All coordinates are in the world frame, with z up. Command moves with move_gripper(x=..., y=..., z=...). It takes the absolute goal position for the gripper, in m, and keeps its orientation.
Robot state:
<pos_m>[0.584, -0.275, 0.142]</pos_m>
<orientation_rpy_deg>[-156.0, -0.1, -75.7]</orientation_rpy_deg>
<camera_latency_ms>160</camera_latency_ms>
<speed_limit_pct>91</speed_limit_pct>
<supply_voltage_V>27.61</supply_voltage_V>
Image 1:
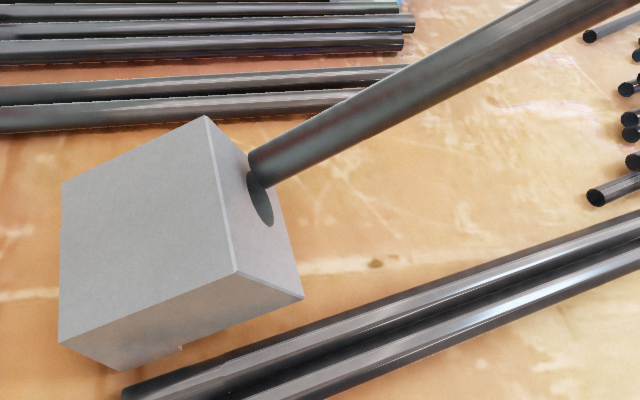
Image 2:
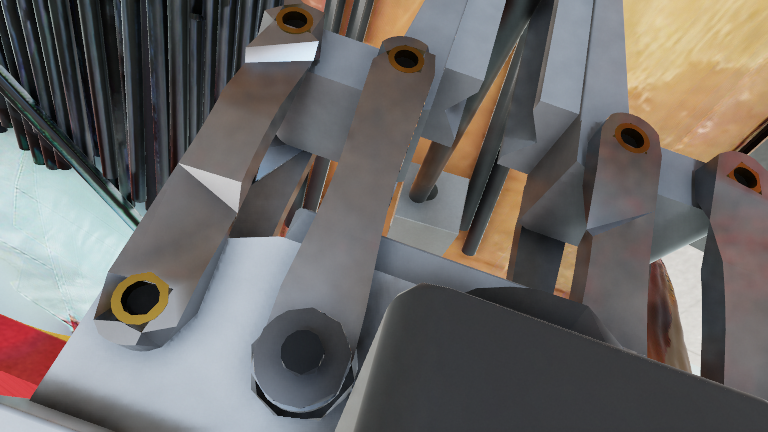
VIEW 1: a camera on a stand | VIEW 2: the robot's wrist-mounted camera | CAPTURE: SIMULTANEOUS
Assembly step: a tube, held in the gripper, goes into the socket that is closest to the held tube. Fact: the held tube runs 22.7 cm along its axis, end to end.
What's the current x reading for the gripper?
0.584
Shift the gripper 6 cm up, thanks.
move_gripper(x=0.584, y=-0.275, z=0.202)
